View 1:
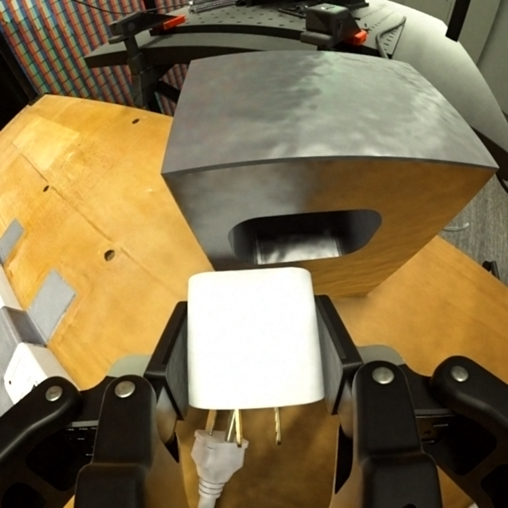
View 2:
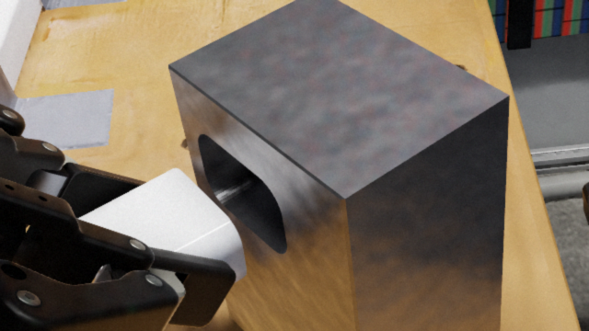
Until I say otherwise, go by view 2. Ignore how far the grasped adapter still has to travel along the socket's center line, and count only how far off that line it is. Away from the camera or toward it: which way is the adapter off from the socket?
away
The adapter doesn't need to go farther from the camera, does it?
No, it doesn't.
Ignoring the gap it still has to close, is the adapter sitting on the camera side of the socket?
No
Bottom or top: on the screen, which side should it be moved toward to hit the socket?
top
